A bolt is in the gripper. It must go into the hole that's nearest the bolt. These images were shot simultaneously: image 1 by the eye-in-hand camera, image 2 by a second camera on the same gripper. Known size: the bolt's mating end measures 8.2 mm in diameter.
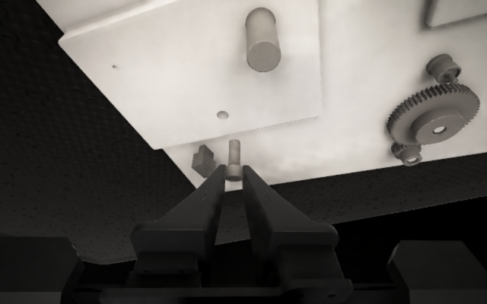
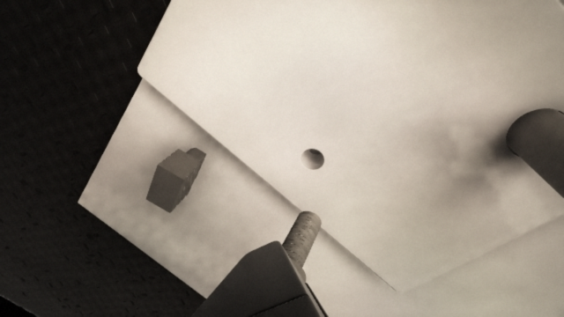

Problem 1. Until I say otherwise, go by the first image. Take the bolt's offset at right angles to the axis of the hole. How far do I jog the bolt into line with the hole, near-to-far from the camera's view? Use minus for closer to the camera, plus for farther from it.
-1.9 mm
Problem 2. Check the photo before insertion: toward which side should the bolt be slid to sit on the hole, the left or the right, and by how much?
The left, 9.9 mm
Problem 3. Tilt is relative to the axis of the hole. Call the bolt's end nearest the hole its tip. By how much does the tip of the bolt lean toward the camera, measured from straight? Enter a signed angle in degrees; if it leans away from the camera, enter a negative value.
13°
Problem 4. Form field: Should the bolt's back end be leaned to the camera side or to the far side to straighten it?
The back end should be leaned 13° to the camera side.
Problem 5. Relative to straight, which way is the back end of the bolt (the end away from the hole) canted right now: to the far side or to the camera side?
Far side
